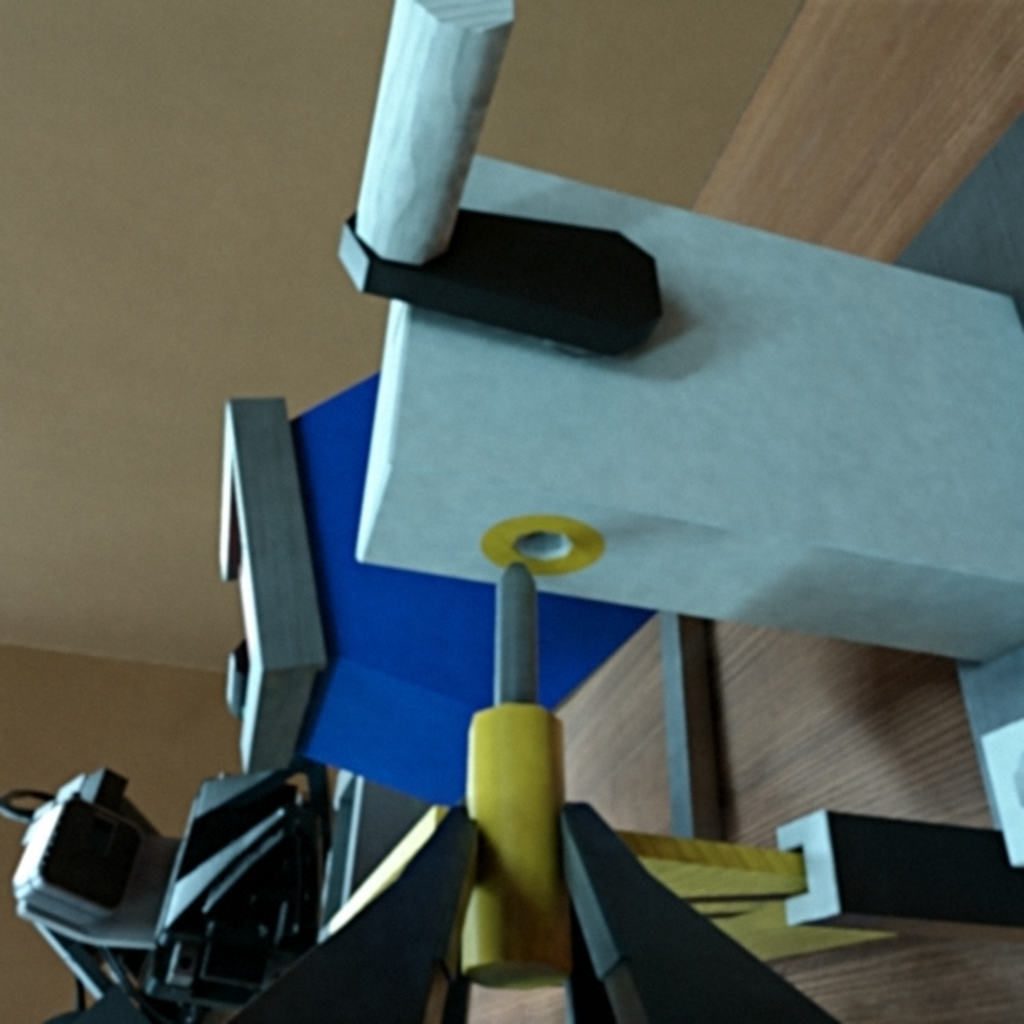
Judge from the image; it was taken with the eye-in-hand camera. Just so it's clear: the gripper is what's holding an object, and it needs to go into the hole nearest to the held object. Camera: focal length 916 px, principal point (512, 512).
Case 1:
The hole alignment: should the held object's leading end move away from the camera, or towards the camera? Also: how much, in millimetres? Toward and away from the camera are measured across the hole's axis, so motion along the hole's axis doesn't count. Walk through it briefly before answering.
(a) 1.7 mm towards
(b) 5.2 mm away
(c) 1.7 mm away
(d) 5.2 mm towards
Leading end at (517, 566), hole at (542, 547)
Gap along the axis ≈ 3.8 mm
Pushed straight in, it lands at (517, 550)
Its miss has a component of 4.1 px away from the camera
Scale that way ≈ 2.38 px/mm
Offset = 4.1 / 2.38 = 1.7 mm
Answer: a

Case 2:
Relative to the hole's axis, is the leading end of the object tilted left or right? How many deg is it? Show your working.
Leading end at (517, 566)
50 mm back along its center line: (516, 798)
If it were straight, that would be at (509, 813)
The difference has a component of 7.0 px right
At about 5.73 px/mm, that's 7.0 / 5.73 = 1.2 mm
Its rear end leans asin(1.2 / 50) = 1° that way, so its leading end points left
Answer: 1 degree left

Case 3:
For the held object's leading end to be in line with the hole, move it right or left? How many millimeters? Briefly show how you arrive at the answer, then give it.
Leading end at (517, 566), hole at (542, 547)
Gap along the axis ≈ 3.8 mm
Pushed straight in, it lands at (517, 550)
Its miss has a component of 24.8 px left
Scale that way ≈ 4.8 px/mm
Offset = 24.8 / 4.8 = 5.2 mm
Answer: 5.2 mm right

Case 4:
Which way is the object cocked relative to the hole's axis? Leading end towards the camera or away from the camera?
away

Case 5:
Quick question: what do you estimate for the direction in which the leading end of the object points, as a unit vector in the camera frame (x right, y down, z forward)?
[0.01, -0.75, 0.66]

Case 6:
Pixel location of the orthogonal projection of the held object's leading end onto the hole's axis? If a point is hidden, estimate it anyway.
(542, 563)
